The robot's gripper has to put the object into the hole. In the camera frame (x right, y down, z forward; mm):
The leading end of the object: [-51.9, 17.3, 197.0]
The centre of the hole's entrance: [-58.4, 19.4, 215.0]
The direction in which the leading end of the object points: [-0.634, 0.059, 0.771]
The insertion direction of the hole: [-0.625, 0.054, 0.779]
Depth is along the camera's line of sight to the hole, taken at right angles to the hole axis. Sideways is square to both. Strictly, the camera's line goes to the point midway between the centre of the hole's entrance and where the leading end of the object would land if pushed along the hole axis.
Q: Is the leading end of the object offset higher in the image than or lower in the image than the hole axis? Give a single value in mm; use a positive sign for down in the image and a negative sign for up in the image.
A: -1
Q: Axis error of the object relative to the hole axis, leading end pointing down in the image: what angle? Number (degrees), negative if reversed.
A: 0.3
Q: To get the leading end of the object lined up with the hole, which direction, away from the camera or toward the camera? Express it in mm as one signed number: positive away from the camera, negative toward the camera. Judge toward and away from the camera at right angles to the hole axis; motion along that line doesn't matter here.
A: 6
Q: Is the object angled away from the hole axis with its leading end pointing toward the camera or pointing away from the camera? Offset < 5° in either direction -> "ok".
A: ok
